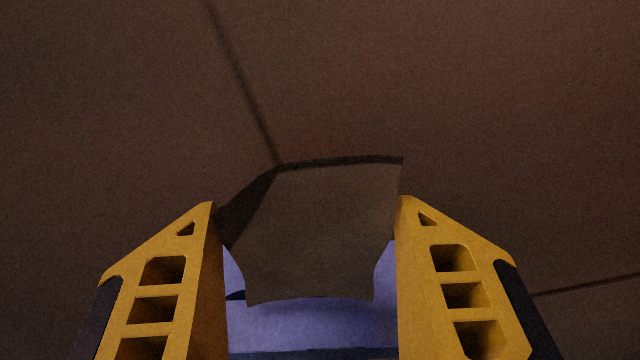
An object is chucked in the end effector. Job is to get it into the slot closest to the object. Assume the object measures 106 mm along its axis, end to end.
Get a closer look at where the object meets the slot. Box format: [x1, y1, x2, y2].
[160, 80, 420, 340]
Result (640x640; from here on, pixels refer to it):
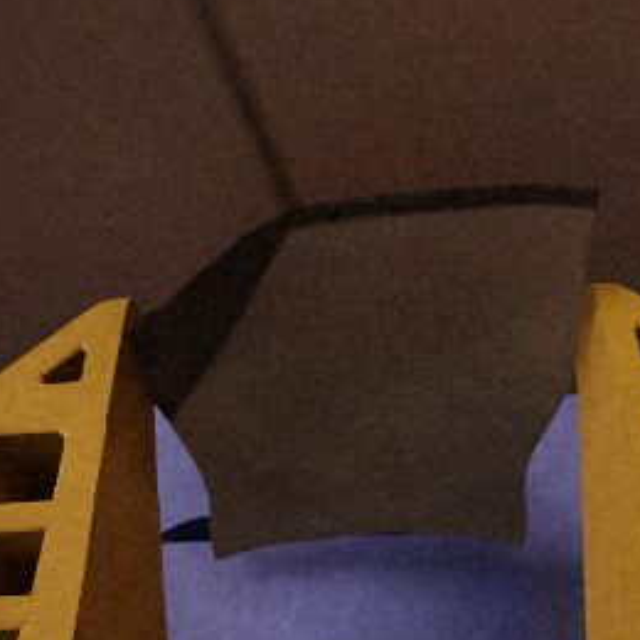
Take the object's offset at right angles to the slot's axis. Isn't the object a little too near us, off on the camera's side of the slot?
Yes
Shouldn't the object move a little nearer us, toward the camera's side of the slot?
No
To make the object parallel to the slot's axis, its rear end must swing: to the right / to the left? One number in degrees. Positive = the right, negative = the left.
1
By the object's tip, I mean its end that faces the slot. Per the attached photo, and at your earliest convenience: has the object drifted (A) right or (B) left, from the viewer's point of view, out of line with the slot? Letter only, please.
A
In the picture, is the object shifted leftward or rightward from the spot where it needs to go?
It's shifted rightward.
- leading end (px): (369, 542)
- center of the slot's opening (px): (315, 521)
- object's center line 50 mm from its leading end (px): (372, 425)
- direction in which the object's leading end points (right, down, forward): [-0.03, 0.57, 0.82]
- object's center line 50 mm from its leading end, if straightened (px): (377, 424)
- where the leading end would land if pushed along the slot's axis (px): (368, 552)
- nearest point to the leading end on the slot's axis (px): (315, 510)
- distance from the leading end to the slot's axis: 12 mm
